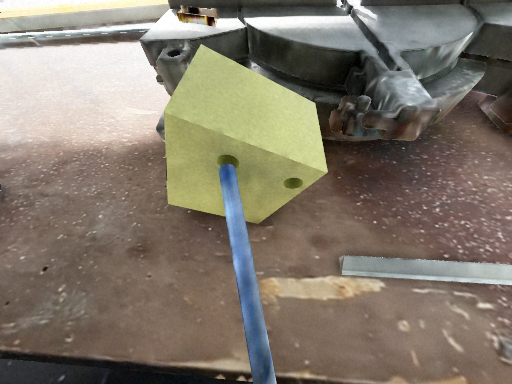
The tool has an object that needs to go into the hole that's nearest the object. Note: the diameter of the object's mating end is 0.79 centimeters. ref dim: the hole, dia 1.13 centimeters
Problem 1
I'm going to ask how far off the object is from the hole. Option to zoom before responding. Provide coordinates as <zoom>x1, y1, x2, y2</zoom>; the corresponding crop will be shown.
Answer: <zoom>160, 120, 270, 230</zoom>
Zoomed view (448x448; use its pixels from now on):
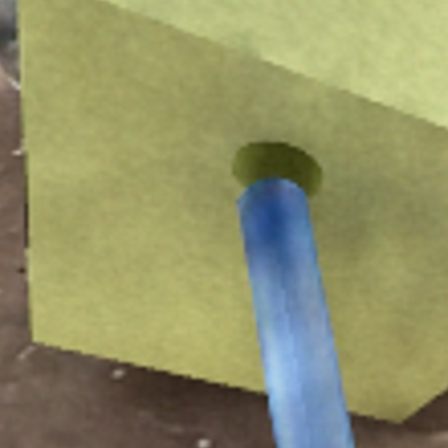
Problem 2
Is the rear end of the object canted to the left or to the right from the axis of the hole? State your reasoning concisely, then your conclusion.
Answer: Leading end at (269, 189)
20 mm back along its center line: (299, 356)
If it were straight, that would be at (238, 343)
The difference has a component of 63.2 px to the right
At about 9.65 px/mm, that's 63.2 / 9.65 = 6.5 mm
Its rear end leans asin(6.5 / 20) = 19° that way, so its leading end points to the left
Final answer: right
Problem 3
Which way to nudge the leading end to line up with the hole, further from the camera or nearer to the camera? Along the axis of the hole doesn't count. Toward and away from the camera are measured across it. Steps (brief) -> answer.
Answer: Leading end at (269, 189), hole at (277, 173)
Gap along the axis ≈ 4.7 mm
Pushed straight in, it lands at (276, 158)
Its miss has a component of 13.9 px nearer to the camera
Scale that way ≈ 5.34 px/mm
Offset = 13.9 / 5.34 = 2.6 mm
Final answer: further
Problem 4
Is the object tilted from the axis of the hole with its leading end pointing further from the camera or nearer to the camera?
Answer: nearer
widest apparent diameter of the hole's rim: 94 px
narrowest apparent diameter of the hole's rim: 58 px
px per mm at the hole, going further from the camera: 5.2
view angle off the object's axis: 65 deg
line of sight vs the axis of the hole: 51 deg
